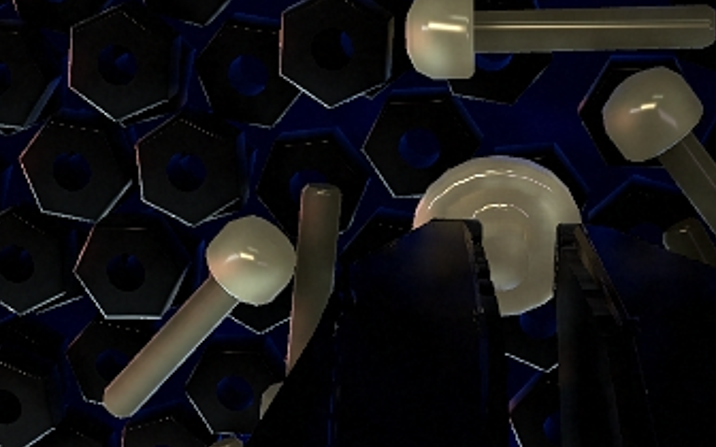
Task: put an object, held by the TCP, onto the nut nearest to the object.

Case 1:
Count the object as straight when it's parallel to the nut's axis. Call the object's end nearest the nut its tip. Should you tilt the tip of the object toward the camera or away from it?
away
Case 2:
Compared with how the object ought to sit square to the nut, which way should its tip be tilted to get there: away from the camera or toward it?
Away from the camera
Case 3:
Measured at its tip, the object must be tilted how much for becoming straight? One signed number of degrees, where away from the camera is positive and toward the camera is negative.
+7°
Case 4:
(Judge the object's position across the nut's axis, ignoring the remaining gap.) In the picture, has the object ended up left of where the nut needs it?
Yes
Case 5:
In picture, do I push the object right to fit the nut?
Yes
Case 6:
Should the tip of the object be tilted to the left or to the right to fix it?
The tip should be tilted to the right.
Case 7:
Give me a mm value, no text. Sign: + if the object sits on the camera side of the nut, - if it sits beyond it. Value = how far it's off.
-1.1
